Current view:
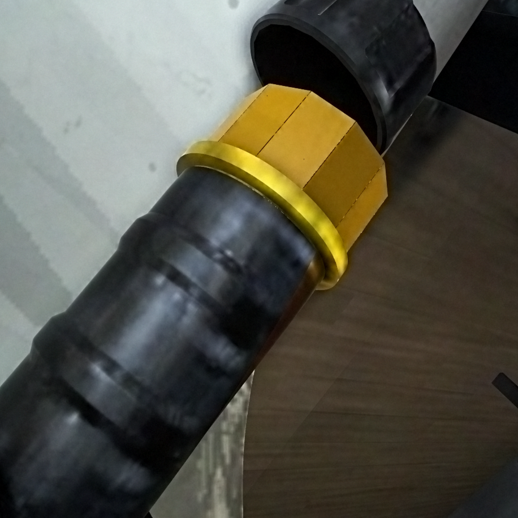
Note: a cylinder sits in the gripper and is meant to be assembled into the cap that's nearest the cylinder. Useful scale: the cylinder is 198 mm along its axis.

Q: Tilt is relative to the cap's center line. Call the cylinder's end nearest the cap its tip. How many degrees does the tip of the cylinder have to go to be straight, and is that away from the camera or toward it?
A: 11°, toward the camera
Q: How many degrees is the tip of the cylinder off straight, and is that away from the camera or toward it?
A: 11°, away from the camera
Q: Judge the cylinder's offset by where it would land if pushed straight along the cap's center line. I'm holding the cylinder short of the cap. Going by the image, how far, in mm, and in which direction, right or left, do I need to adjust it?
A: 11.0 mm, left
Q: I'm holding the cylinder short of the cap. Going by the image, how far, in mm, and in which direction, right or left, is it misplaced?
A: 11.0 mm, right
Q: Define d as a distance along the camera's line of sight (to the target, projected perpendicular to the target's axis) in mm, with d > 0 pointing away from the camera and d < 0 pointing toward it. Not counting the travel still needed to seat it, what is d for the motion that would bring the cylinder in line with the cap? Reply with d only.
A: 10.3
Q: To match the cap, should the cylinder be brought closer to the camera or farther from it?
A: Farther
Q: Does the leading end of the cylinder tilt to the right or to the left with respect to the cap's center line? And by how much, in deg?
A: 5° left
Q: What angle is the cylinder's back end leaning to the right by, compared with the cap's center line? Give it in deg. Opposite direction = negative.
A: +5
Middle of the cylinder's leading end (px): [309, 157]
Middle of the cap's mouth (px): [312, 98]
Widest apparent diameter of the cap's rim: 164 px
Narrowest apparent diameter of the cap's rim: 77 px
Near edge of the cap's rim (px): [342, 61]
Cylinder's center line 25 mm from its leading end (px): [254, 225]
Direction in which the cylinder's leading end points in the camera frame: [0.61, -0.76, 0.23]
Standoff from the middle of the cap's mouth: 16.6 mm
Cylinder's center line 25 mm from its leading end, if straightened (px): [245, 222]
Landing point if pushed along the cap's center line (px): [351, 114]
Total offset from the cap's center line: 15.1 mm
